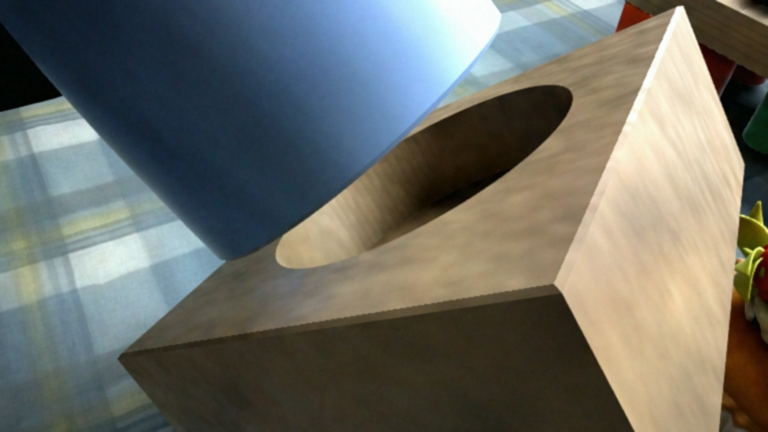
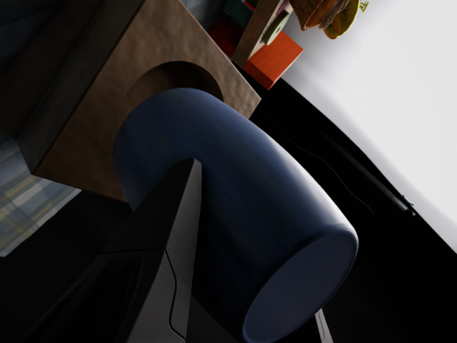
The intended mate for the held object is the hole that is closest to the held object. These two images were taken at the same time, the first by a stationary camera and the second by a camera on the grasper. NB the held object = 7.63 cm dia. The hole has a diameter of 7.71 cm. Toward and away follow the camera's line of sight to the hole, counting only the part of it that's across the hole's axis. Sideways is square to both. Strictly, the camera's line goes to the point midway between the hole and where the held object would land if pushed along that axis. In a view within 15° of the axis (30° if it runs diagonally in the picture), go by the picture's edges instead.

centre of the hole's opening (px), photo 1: [415, 169]
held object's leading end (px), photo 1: [355, 136]
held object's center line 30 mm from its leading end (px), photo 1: [258, 23]
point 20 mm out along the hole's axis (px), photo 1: [373, 94]
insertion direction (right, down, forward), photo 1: [0.50, 0.82, 0.28]
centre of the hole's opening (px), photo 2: [177, 125]
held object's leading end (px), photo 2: [179, 152]
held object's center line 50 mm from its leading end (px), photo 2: [220, 197]
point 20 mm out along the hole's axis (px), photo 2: [195, 136]
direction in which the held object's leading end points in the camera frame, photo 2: [-0.51, -0.47, 0.72]
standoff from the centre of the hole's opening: 15.4 mm
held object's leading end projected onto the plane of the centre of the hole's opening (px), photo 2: [166, 142]
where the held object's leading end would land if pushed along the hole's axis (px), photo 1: [391, 195]
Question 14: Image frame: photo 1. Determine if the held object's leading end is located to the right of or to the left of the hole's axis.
left
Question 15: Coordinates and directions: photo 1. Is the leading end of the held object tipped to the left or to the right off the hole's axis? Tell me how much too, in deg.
right, 10°
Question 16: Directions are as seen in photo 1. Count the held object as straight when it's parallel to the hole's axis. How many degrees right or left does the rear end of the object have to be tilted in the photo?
10° right.
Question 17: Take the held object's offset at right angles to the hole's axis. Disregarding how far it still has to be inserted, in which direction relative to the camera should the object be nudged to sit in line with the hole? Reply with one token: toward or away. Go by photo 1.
away
